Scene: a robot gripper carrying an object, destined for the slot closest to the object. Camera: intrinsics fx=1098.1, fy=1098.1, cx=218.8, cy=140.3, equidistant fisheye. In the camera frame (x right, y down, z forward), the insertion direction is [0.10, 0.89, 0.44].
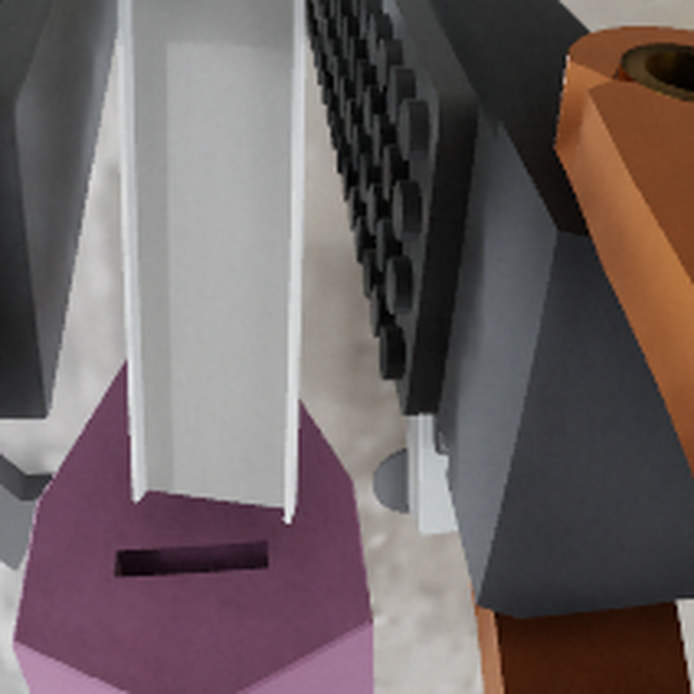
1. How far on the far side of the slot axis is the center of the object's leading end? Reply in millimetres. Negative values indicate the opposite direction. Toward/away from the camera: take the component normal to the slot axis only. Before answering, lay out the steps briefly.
Leading end at (214, 504), slot at (190, 559)
Gap along the axis ≈ 15.6 mm
Pushed straight in, it lands at (227, 586)
Its miss has a component of 31.7 px toward the camera
Scale that way ≈ 5.49 px/mm
Offset = 31.7 / 5.49 = 5.8 mm
So: -5.8
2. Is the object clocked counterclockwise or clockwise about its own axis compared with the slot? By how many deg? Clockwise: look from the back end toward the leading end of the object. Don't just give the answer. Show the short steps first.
Across its leading end, its midline runs from (138, 493) to (292, 514)
Matched to the slot, that would run from (134, 503) to (294, 503)
So it's rolled about 14° clockwise
So: Clockwise, 14°
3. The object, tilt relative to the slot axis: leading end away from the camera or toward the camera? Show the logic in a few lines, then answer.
If it were straight, the object would be seen about 45° from end-on
It's seen about 56° from end-on
Its back end leans 56 - 45 = 11° away from the camera, so its leading end points toward the camera
So: Toward
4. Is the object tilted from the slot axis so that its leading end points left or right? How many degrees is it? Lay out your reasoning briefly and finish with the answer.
Leading end at (214, 504)
50 mm back along its center line: (211, 101)
If it were straight, that would be at (159, 134)
The difference has a component of 60.3 px right
At about 9.88 px/mm, that's 60.3 / 9.88 = 6.1 mm
Its back end leans asin(6.1 / 50) = 7° that way, so its leading end points left
So: Left, 7°
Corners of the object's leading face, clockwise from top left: (142, 485), (295, 505), (290, 522), (133, 501)
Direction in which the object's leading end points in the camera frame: [0.00, 0.96, 0.26]
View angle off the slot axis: 43°
